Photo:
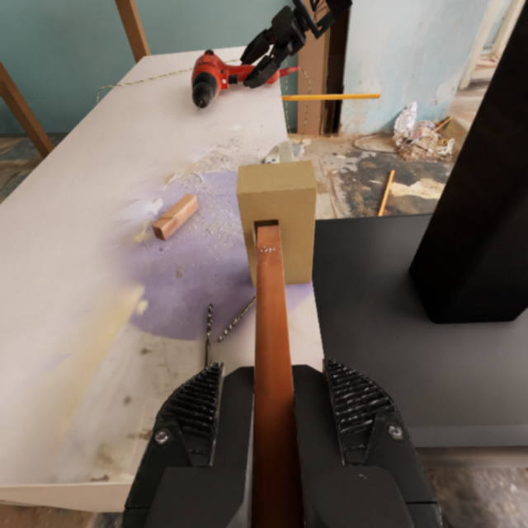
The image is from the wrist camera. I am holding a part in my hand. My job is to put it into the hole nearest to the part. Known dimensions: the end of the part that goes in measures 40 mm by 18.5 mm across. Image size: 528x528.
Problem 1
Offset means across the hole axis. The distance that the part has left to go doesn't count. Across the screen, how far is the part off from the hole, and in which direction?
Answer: 3 mm to the right

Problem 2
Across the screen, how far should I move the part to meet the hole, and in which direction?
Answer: 3 mm to the left

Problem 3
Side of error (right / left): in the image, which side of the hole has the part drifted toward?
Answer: Right

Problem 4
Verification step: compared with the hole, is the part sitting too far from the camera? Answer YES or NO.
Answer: YES

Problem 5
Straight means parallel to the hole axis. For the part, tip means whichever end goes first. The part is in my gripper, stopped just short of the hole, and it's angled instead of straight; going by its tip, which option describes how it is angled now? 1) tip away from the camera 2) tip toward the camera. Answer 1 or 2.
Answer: 1

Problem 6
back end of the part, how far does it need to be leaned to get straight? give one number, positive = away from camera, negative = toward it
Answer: +8°

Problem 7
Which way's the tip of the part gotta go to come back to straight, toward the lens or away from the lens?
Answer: Toward
